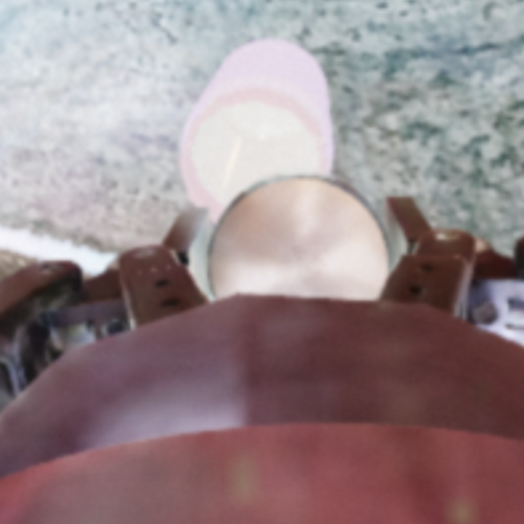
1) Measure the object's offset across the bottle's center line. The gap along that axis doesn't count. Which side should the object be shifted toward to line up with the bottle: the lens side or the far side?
the lens side
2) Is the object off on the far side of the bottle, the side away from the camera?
Yes
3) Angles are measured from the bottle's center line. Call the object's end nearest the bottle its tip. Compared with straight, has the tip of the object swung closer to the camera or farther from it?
farther
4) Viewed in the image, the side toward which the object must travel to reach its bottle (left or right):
Left
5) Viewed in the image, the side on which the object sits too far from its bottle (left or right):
Right
